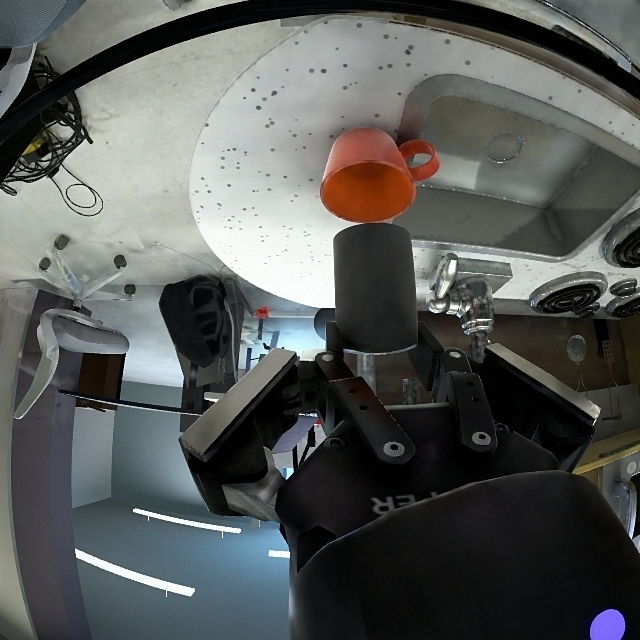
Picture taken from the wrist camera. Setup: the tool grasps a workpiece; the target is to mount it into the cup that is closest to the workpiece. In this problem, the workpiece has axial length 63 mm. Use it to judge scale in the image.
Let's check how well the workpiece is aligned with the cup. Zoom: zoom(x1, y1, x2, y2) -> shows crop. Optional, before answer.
zoom(240, 170, 530, 460)
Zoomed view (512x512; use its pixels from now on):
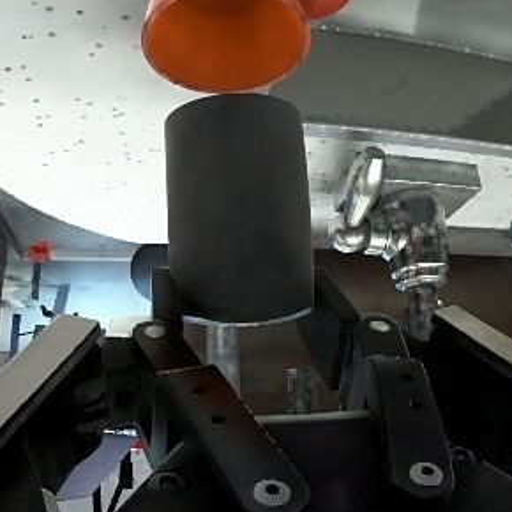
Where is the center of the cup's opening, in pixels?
(226, 44)
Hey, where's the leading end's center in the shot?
(232, 121)
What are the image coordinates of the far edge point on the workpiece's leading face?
(234, 145)
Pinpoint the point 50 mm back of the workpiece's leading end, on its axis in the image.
(242, 281)
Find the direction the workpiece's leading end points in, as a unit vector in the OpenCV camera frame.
[-0.02, -0.99, 0.15]
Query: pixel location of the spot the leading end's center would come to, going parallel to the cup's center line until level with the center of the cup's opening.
(227, 46)
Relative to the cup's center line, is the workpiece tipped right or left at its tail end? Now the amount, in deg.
right, 0.5 deg
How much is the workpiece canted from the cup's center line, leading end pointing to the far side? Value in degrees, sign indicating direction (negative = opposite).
-11.4
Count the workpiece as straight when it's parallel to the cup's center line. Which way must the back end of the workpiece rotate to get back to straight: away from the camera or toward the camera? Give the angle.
Toward the camera, 11.4°
